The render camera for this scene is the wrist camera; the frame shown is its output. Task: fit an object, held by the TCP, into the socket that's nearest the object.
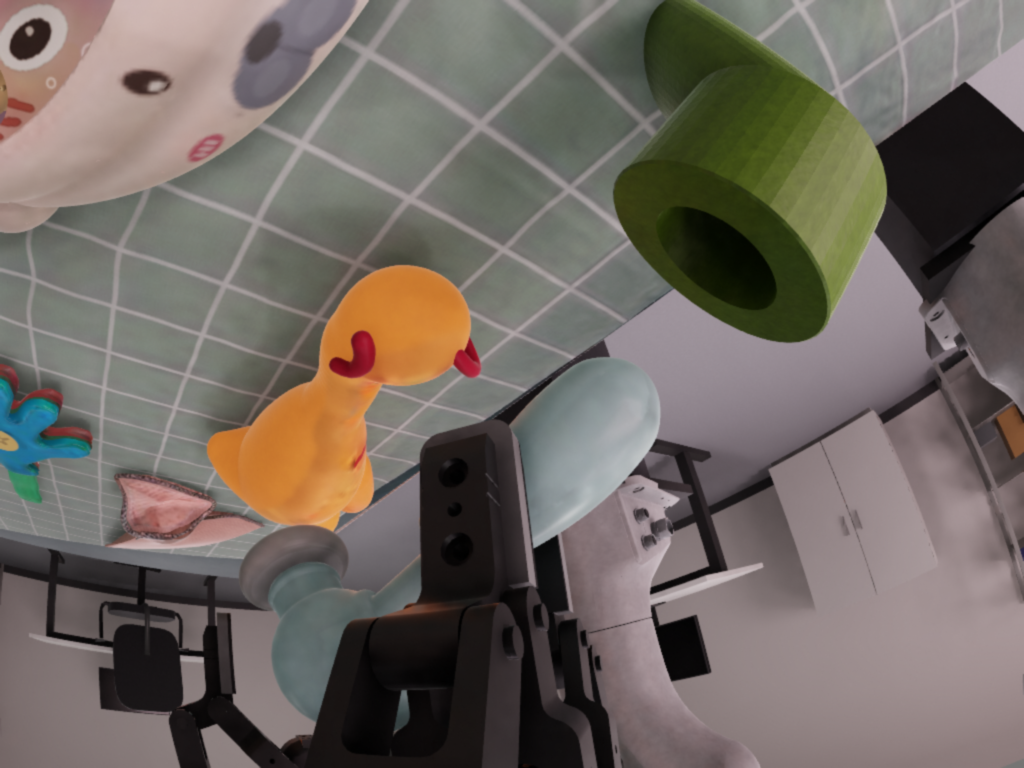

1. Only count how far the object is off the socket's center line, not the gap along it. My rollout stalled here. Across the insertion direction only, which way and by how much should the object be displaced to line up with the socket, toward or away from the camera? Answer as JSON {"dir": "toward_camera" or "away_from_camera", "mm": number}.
{"dir": "toward_camera", "mm": 20.0}

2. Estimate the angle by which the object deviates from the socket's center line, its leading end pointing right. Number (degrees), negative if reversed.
7

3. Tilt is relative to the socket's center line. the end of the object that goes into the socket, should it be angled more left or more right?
left

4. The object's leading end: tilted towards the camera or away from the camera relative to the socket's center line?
away

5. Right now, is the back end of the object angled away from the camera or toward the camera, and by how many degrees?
Toward the camera, 11 degrees
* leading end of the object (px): [642, 375]
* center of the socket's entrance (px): [715, 261]
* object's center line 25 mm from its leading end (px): [577, 440]
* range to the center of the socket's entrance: 12.3 cm
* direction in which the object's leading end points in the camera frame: [0.72, -0.66, 0.19]
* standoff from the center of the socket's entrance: 29.5 mm
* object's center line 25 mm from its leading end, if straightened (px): [585, 450]
